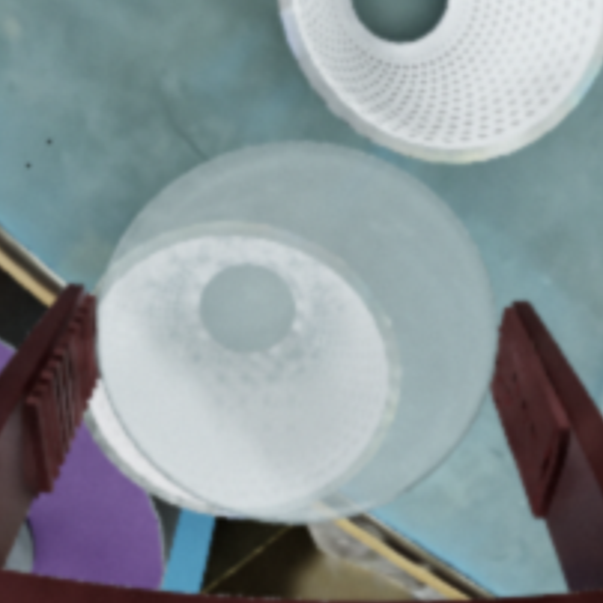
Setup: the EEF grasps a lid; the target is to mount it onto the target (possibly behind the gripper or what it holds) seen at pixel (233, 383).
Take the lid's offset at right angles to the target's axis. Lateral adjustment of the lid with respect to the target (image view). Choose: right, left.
Left
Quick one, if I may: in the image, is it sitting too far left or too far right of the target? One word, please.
right
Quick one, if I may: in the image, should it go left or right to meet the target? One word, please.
left
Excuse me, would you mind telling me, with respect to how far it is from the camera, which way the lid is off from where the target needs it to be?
Too near the camera
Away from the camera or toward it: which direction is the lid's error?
Toward the camera.
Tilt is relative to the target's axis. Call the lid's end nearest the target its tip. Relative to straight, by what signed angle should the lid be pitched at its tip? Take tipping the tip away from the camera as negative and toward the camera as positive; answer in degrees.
+6°
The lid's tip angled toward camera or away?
away
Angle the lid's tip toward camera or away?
toward
